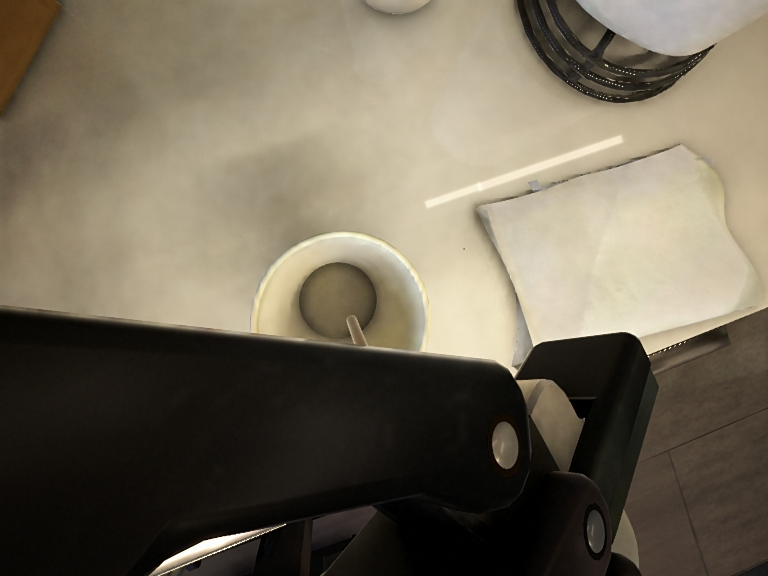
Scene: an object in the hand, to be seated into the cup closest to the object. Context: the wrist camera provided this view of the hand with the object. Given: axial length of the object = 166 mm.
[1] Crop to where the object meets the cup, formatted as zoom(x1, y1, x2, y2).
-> zoom(250, 150, 540, 440)
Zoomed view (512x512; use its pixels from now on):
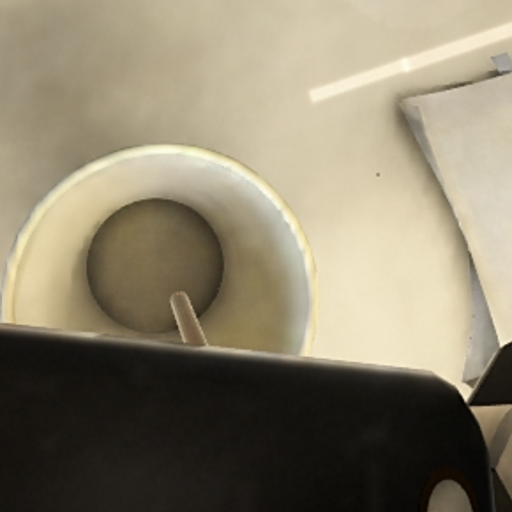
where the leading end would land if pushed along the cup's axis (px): (177, 296)
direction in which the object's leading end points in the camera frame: [-0.16, -0.17, 0.97]
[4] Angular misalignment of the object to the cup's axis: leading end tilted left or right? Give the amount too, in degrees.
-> left, 2 deg
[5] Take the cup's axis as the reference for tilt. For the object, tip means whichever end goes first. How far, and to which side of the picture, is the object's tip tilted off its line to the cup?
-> 2° to the left
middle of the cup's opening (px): (163, 302)
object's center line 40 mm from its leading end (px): (194, 341)
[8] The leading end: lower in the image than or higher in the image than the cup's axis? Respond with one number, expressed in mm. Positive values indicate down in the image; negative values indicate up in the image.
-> -1.5
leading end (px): (178, 298)
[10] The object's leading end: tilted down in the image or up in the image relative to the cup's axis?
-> up
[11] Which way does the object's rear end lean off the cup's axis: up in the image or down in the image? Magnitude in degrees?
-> down, 7 deg
